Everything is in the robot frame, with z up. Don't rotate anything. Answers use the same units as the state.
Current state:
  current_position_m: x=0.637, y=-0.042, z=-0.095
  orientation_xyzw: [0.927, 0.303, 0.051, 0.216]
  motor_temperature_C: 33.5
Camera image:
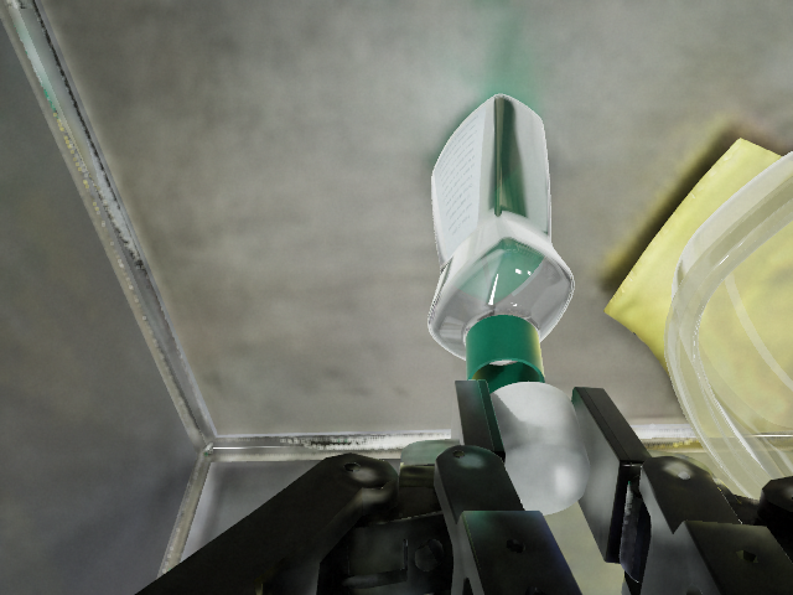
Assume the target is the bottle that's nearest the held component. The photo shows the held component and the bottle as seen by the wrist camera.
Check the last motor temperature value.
33.5 C
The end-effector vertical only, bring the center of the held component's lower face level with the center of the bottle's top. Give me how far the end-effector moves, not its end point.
x=0.000, y=0.000, z=-0.020
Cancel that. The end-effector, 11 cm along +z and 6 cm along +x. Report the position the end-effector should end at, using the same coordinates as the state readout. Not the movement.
x=0.697, y=-0.042, z=0.015
